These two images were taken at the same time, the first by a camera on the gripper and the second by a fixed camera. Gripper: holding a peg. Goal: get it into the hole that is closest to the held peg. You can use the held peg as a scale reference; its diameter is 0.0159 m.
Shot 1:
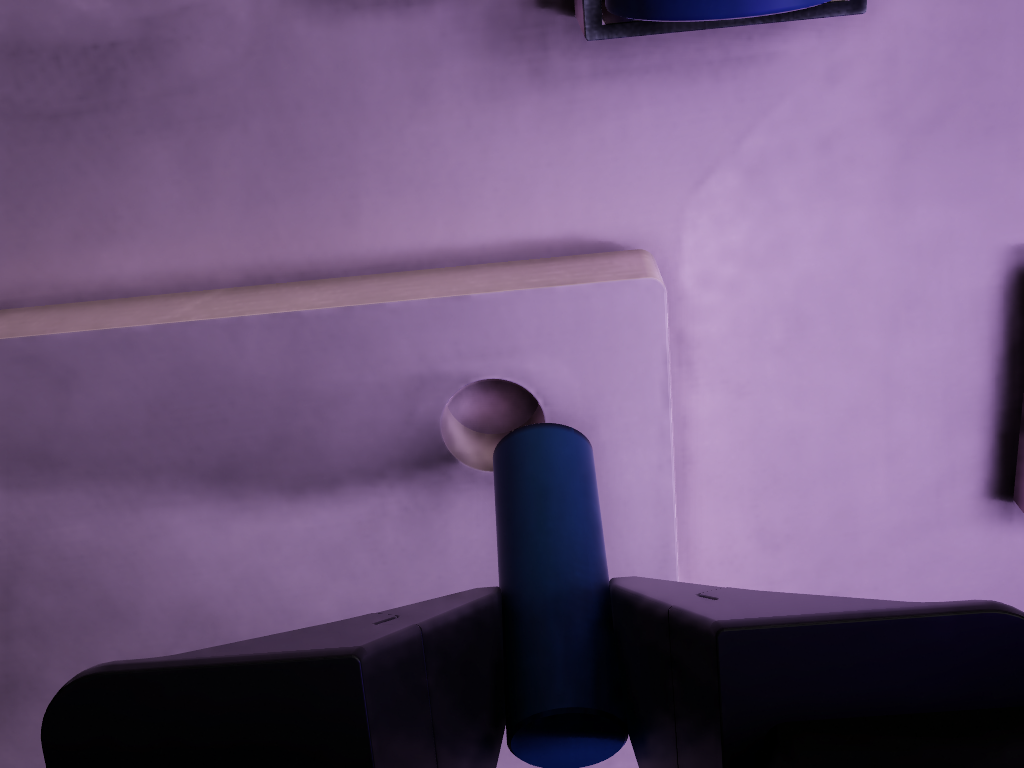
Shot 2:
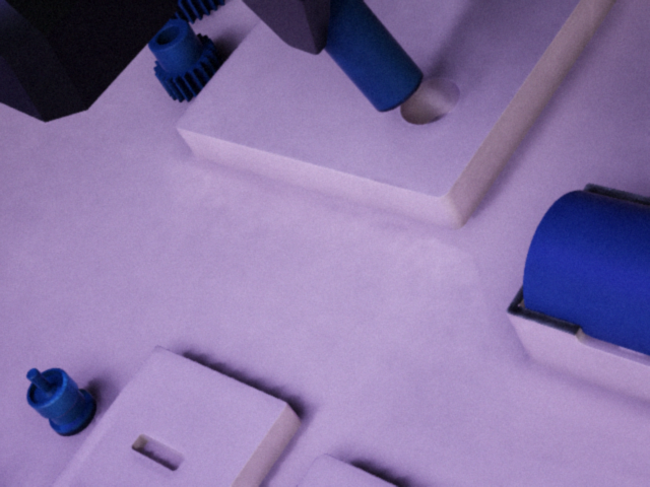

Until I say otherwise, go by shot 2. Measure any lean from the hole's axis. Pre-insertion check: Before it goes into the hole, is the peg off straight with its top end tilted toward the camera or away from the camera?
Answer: Its top end is tilted 16.2° away from the camera.
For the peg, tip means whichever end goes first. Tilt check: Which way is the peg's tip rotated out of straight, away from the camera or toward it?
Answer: The tip is rotated 16.2° toward the camera.
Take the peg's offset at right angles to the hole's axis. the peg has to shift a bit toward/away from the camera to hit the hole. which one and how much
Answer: away, 5.1 mm
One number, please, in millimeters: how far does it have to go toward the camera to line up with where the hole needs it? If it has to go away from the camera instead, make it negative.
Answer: -5.1 mm
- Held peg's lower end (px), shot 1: [542, 454]
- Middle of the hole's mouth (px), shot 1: [492, 426]
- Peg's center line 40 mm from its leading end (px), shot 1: [562, 677]
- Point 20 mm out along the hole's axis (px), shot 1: [493, 486]
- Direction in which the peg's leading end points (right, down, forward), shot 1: [-0.05, -0.71, 0.70]
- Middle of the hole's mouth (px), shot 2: [429, 100]
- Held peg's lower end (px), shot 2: [400, 92]
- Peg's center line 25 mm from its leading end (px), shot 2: [342, 23]
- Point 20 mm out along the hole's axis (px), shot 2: [404, 49]
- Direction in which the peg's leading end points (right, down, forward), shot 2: [0.63, 0.65, 0.43]
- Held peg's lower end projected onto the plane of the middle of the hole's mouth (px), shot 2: [415, 121]
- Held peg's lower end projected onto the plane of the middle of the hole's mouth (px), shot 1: [539, 420]
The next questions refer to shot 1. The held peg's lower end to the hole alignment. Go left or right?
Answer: Left
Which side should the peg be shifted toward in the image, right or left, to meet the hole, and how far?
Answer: Left, 7.9 mm
